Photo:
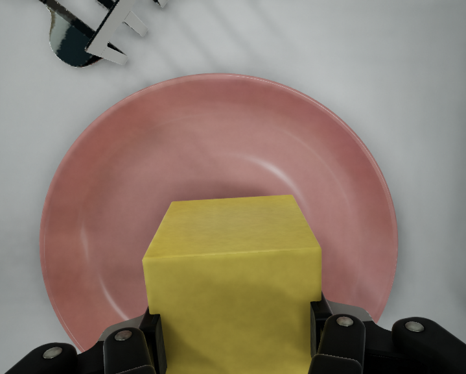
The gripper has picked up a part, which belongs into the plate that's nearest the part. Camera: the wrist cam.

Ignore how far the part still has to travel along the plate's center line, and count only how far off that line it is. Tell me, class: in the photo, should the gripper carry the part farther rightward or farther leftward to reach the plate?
It should carry it farther leftward.

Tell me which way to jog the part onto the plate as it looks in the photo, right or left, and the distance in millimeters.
Left, 7 millimeters

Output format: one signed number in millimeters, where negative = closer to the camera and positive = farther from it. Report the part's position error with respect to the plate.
-9

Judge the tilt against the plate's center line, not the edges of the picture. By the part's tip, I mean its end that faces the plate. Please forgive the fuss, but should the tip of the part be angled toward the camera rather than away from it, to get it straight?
No

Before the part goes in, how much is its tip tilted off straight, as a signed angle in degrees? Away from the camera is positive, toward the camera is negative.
-4°

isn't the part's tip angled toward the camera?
yes
